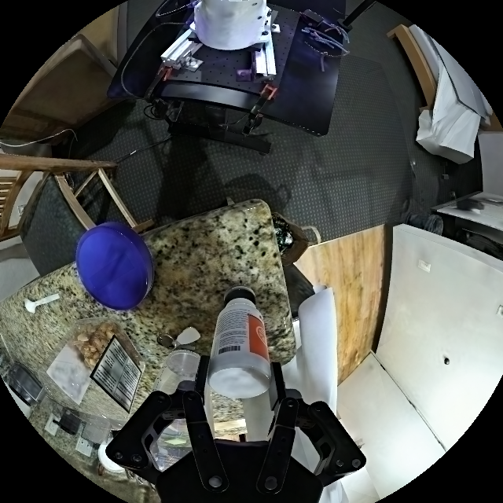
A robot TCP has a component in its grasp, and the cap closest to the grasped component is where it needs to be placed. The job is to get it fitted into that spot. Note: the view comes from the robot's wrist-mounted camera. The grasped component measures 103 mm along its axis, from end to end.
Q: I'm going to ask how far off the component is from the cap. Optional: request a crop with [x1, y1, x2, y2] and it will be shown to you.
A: [160, 260, 300, 400]
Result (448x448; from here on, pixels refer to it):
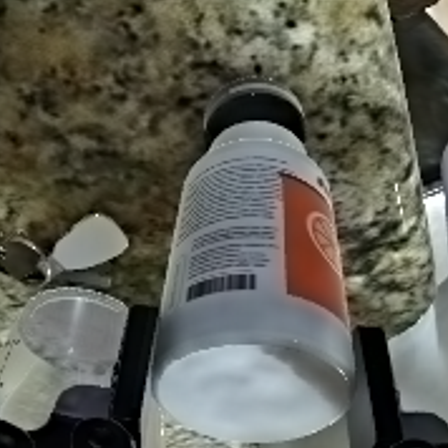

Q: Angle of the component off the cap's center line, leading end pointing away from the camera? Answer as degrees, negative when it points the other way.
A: 1

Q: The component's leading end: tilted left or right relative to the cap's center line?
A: right

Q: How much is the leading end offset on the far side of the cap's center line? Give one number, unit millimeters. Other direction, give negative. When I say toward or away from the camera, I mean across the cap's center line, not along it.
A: 3.1

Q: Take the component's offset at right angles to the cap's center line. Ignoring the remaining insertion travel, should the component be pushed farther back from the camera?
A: No.

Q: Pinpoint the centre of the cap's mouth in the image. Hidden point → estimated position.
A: (256, 137)

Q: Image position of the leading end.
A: (257, 163)

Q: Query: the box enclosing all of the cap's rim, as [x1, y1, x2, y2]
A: [207, 95, 303, 175]

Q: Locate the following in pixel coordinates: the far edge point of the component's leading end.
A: (263, 201)

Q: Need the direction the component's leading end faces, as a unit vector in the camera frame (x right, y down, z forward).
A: [-0.03, -0.30, 0.95]

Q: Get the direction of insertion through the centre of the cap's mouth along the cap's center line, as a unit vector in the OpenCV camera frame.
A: [-0.14, -0.31, 0.94]

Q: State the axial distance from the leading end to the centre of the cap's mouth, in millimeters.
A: 12.7 mm

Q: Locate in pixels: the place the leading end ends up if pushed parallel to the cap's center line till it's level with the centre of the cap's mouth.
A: (254, 144)

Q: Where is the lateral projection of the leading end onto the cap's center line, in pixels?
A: (259, 156)
